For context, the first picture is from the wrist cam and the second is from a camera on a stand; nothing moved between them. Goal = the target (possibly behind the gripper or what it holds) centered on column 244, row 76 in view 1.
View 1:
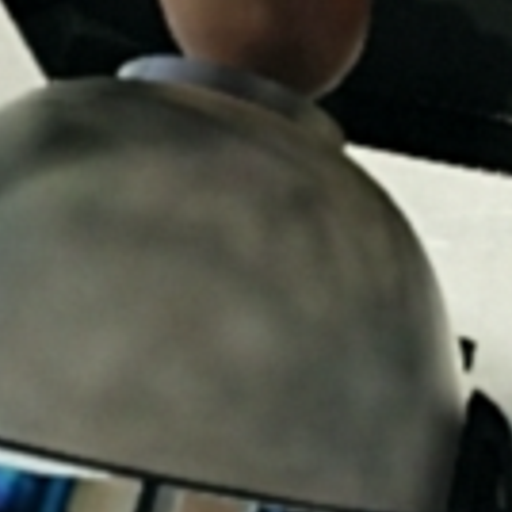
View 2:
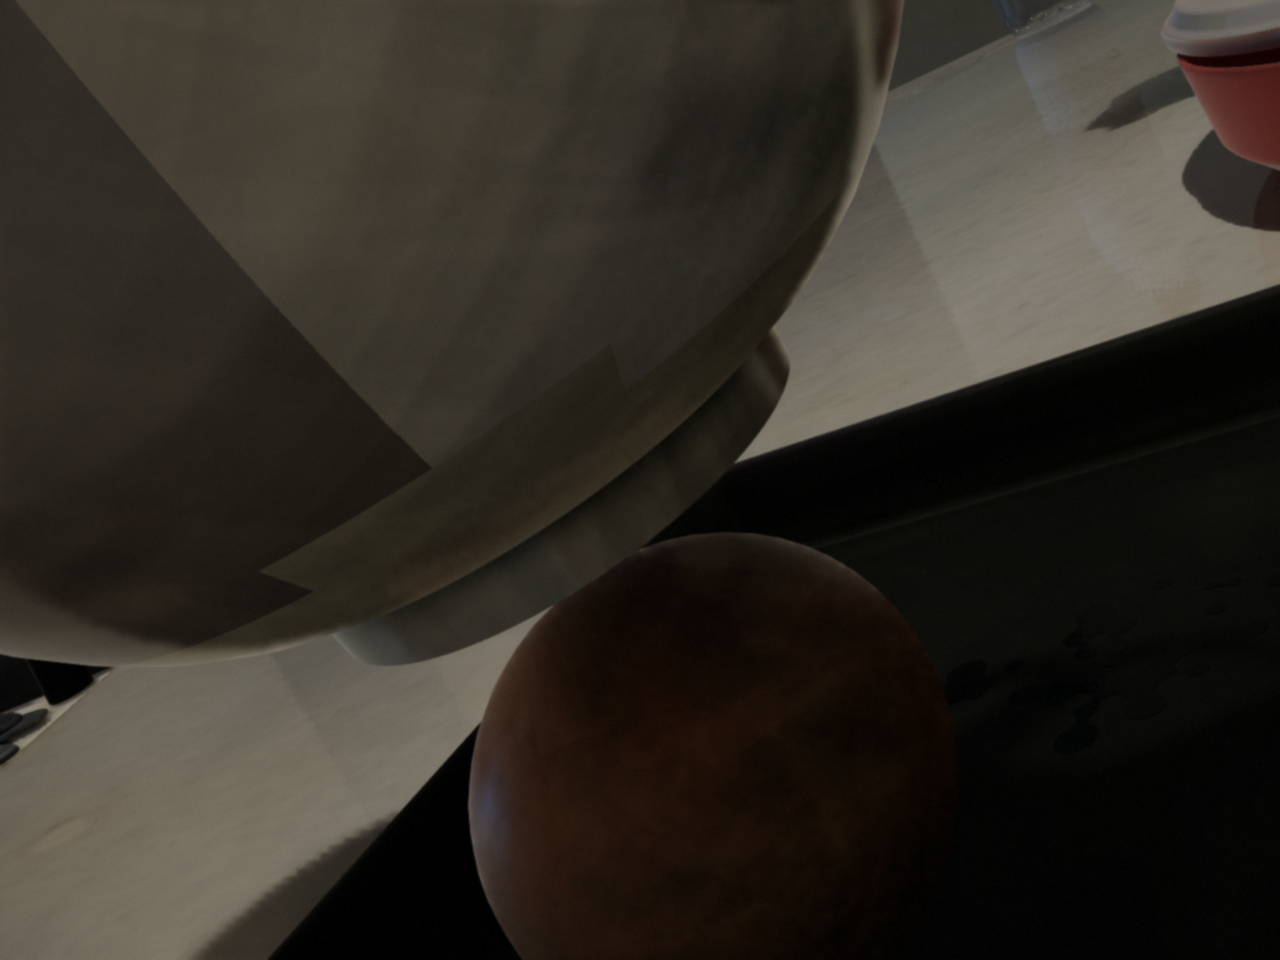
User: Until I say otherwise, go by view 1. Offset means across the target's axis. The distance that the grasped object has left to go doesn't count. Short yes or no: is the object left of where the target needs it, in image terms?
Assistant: No

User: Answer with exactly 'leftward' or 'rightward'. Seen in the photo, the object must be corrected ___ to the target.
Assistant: leftward

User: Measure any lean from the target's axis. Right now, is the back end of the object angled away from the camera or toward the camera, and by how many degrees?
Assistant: Away from the camera, 9 degrees

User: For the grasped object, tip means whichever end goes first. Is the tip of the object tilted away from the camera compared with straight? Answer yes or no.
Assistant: no

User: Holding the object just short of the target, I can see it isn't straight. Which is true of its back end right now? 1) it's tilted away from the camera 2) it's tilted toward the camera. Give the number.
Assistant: 1
